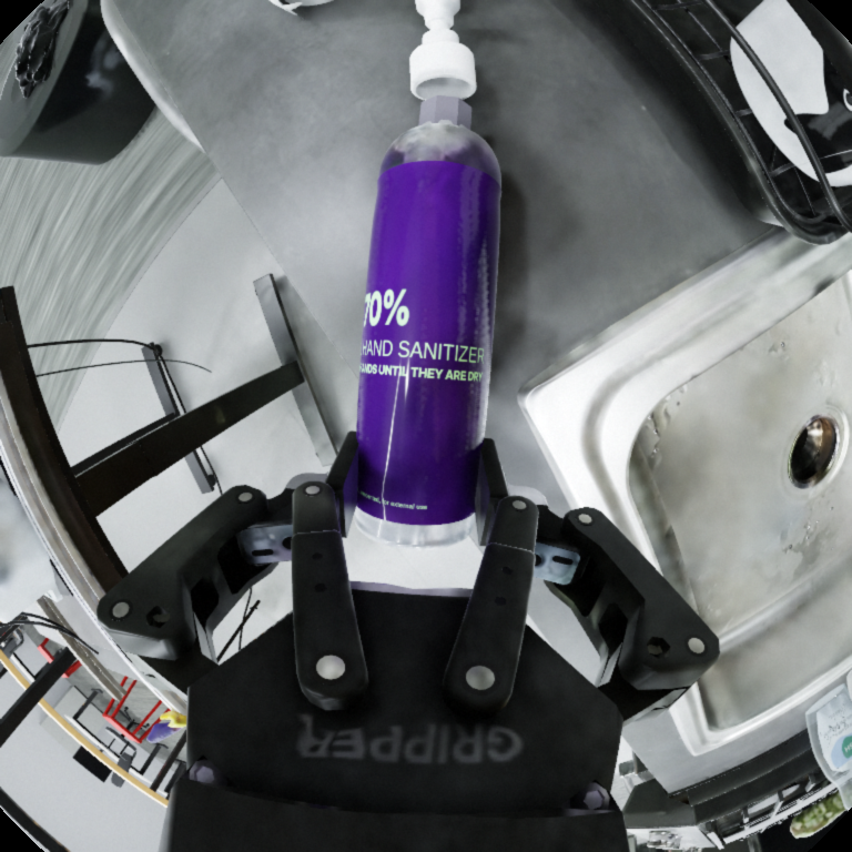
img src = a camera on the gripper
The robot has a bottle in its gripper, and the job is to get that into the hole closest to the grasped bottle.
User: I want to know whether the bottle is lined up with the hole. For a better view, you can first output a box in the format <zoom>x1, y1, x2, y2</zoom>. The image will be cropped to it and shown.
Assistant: <zoom>280, 50, 540, 310</zoom>
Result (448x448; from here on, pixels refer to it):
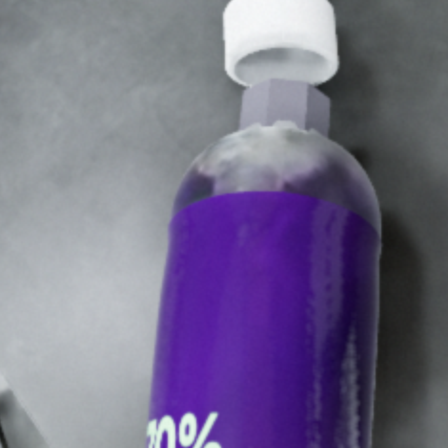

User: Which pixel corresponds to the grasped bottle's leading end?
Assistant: [285, 103]

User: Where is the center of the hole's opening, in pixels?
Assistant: [282, 68]

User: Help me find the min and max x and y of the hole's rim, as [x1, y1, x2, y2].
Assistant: [233, 46, 330, 88]

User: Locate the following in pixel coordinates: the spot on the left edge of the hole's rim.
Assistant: [233, 71]

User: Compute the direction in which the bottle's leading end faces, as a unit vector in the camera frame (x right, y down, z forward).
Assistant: [0.07, -0.98, -0.16]

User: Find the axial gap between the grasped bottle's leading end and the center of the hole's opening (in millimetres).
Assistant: 10 mm

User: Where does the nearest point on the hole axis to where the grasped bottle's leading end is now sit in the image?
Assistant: [284, 100]

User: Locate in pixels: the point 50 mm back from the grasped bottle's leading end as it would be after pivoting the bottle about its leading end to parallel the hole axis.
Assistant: [295, 291]

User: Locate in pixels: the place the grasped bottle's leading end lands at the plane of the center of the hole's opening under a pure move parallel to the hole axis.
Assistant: [283, 72]

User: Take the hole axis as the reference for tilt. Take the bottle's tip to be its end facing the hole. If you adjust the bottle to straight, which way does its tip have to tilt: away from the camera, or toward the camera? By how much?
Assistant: Toward the camera, 11 degrees

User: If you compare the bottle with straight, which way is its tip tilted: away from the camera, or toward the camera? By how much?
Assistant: Away from the camera, 11 degrees

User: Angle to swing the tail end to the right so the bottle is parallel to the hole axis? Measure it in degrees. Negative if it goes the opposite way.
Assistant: 6

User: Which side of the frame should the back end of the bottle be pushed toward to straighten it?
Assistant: Right
